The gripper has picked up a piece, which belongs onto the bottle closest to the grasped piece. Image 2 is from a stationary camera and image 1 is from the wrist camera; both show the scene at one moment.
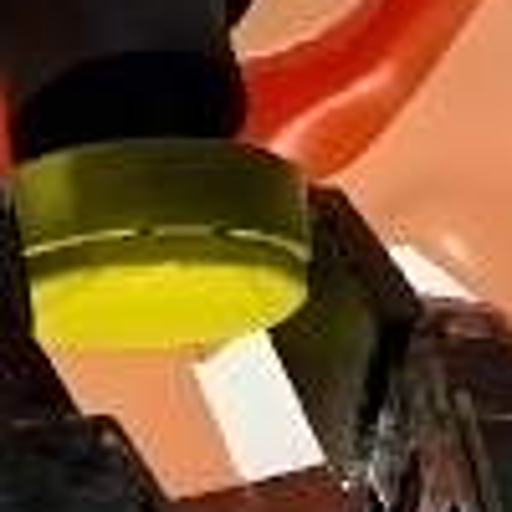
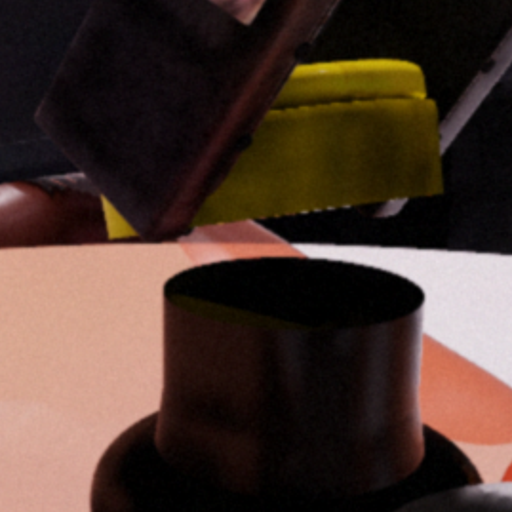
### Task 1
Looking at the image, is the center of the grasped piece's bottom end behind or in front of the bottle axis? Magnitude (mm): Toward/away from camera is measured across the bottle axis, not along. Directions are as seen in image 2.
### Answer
1 mm behind
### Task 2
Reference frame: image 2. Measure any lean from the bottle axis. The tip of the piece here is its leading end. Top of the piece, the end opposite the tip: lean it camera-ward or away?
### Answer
Camera-ward
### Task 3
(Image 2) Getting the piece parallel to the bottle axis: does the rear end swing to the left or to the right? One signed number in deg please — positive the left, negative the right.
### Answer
-9
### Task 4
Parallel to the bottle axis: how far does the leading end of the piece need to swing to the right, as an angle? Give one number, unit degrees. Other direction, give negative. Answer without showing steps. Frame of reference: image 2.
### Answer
-9
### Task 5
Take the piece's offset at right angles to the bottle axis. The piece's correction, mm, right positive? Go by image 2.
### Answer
2 mm
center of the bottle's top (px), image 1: [130, 128]
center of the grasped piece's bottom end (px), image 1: [146, 196]
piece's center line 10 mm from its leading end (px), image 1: [150, 274]
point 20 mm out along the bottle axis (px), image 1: [159, 264]
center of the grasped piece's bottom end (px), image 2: [273, 216]
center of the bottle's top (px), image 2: [291, 289]
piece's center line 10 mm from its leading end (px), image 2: [262, 133]
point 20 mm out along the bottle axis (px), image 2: [296, 124]
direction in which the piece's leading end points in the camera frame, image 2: [0.14, 0.99, 0.03]
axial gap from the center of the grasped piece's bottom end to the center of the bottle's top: 9 mm
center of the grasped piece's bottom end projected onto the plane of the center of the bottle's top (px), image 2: [271, 287]
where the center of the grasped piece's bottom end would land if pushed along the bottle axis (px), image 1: [133, 139]
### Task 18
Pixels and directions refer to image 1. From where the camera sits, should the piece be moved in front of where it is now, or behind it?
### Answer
in front
